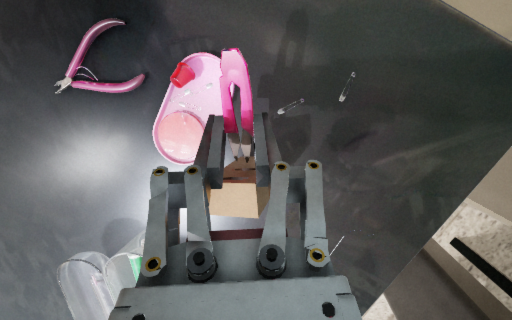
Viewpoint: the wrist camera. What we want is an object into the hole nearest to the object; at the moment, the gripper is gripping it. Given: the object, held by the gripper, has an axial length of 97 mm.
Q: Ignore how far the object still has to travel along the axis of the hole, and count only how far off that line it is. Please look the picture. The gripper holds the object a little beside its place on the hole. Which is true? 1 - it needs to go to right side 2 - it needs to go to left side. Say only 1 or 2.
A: 1
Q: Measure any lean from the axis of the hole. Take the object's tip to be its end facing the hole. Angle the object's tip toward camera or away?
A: toward
